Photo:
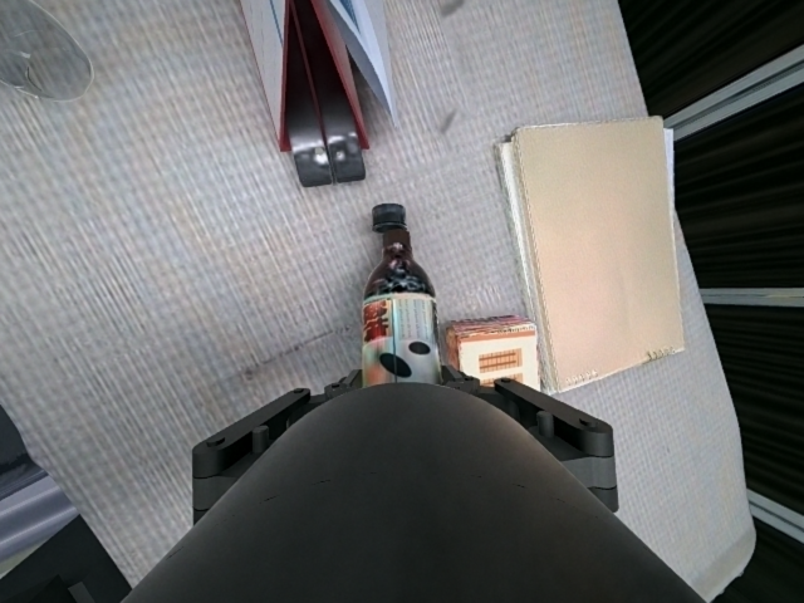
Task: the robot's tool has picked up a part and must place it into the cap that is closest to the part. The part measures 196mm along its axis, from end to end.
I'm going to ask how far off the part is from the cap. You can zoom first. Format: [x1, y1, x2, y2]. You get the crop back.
[320, 190, 470, 340]
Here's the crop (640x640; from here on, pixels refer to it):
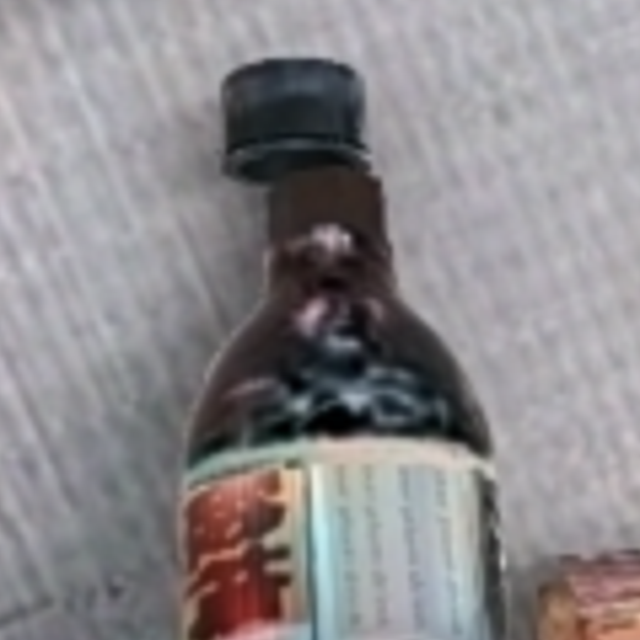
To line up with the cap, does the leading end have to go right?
no
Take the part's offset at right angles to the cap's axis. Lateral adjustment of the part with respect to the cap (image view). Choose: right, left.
Left
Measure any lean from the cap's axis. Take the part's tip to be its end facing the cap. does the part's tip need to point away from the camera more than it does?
no
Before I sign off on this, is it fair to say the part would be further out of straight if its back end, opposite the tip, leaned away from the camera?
No
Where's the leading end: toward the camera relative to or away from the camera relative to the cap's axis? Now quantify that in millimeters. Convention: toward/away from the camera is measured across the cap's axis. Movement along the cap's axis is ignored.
Hard to tell from this view: somewhere between 12 mm toward and 6 mm away. I'd look again from closer, or from another side.
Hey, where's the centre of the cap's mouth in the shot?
[296, 169]
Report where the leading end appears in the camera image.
[327, 197]
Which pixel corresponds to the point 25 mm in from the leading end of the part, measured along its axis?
[332, 309]
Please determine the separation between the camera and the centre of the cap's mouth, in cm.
21.6 cm
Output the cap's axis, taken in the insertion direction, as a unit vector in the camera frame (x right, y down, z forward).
[-0.04, -1.00, -0.04]
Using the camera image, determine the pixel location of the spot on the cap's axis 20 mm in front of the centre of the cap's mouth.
[300, 266]
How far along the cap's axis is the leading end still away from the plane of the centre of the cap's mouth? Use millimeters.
6 mm
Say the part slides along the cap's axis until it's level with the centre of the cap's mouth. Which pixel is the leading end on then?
[326, 169]
